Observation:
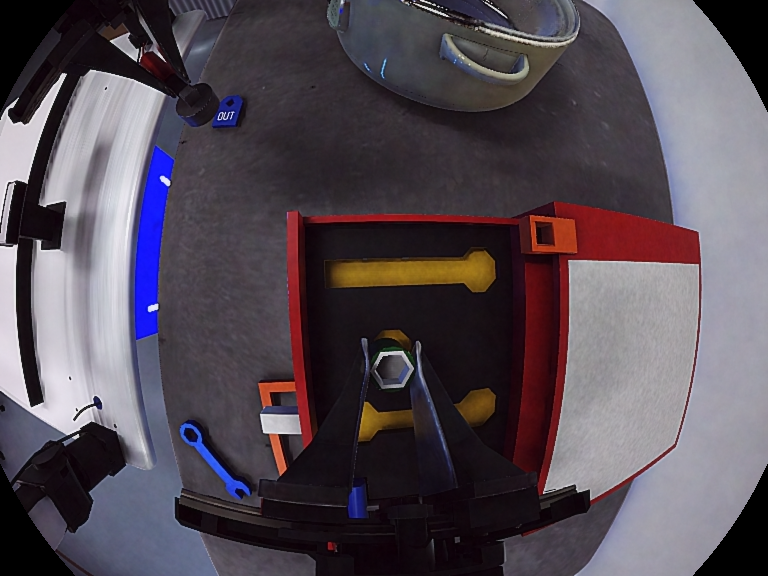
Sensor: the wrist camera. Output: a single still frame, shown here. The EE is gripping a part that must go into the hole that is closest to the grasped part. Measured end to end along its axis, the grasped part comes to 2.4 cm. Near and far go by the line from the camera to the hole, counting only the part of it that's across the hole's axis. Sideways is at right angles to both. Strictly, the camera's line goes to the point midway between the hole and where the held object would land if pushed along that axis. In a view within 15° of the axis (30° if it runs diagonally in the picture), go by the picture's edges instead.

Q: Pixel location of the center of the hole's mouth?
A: (391, 350)
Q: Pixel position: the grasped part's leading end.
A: (385, 357)
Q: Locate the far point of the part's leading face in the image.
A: (395, 374)
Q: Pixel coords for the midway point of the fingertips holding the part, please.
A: (388, 348)
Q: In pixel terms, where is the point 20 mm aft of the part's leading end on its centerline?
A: (391, 367)
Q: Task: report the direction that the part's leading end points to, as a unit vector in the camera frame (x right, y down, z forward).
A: [-0.12, 0.00, 0.99]
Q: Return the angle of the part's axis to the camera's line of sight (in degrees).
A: 15.4°
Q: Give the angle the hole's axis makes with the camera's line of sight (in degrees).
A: 15.5°
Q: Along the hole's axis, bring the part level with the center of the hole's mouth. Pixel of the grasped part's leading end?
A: (382, 350)
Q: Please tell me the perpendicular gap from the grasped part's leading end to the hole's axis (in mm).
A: 5.4 mm
